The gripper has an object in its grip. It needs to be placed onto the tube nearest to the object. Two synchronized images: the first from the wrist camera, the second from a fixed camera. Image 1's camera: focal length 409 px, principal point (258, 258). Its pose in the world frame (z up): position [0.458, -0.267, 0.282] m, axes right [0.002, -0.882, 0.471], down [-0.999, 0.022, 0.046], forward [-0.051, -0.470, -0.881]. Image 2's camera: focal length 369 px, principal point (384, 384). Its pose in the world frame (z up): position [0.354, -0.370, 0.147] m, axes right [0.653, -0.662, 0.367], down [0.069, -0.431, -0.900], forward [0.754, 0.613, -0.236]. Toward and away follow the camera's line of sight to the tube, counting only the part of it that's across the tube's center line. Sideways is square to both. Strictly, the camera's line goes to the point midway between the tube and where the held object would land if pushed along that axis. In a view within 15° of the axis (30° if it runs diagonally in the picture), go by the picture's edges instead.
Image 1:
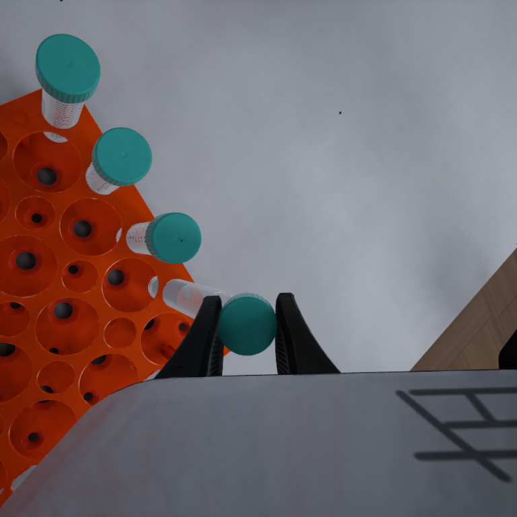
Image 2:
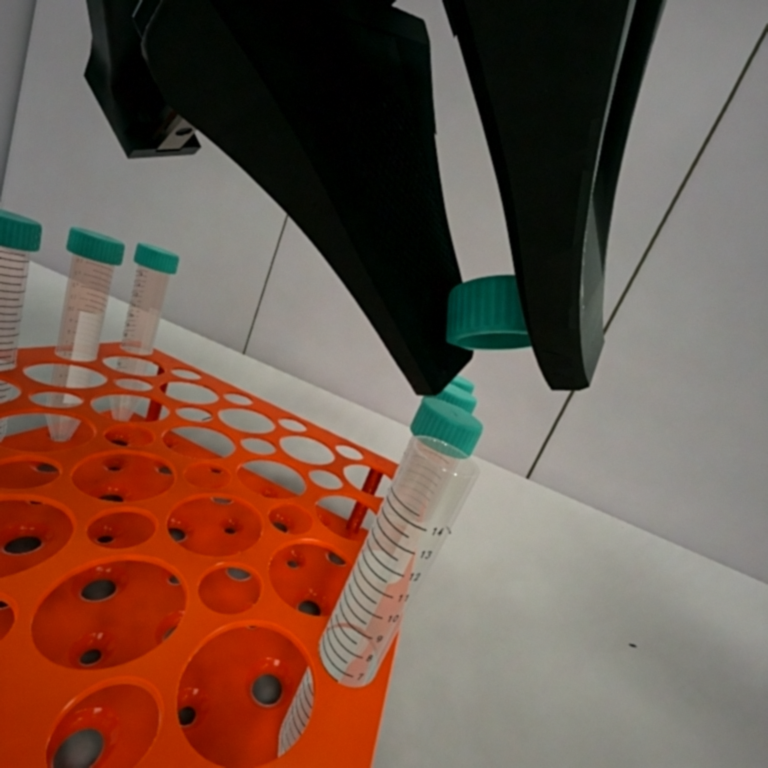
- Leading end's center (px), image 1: (247, 321)
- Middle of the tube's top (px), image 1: (219, 309)
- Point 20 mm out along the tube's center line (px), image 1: (239, 317)
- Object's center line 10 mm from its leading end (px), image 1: (247, 326)
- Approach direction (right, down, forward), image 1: [-0.47, -0.05, 0.88]
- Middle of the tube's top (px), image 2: (445, 454)
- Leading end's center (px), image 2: (498, 342)
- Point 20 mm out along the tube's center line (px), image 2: (483, 374)
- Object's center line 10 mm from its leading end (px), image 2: (499, 295)
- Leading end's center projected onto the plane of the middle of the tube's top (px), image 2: (445, 454)
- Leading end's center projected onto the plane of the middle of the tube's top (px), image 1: (219, 309)
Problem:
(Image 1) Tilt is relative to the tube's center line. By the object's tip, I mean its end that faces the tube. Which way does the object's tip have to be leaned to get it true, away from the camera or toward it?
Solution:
Toward
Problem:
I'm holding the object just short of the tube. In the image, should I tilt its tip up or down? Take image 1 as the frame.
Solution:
Down
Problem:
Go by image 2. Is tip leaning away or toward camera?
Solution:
toward
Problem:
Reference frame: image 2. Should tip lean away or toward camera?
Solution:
away
